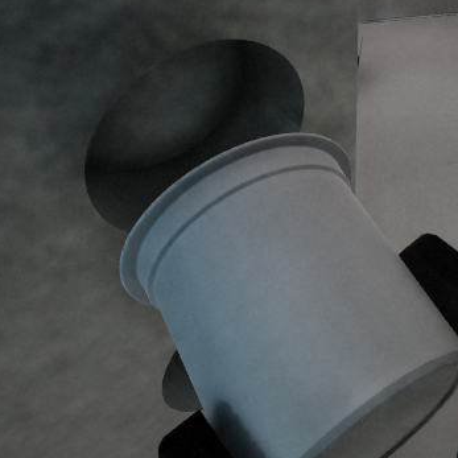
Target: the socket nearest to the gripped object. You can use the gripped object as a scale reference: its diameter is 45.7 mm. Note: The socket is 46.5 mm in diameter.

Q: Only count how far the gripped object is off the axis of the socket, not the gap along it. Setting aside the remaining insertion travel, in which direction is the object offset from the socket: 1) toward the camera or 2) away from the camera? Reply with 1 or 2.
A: 2

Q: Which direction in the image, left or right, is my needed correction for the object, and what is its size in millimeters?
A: Right, 4.3 mm

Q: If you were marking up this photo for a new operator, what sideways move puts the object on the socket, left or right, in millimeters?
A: Right, 4.3 mm

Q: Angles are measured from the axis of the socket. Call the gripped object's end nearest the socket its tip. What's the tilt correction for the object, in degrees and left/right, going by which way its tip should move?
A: 8° left

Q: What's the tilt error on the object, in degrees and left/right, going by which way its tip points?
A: 8° right

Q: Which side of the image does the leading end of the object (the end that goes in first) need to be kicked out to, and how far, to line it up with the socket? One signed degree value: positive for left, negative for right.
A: 8°

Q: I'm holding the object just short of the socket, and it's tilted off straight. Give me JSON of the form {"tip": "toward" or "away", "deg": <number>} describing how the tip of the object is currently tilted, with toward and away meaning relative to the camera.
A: {"tip": "toward", "deg": 5}

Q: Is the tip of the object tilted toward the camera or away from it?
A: toward

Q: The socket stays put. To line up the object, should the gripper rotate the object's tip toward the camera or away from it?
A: Rotate the tip 5° away from the camera.
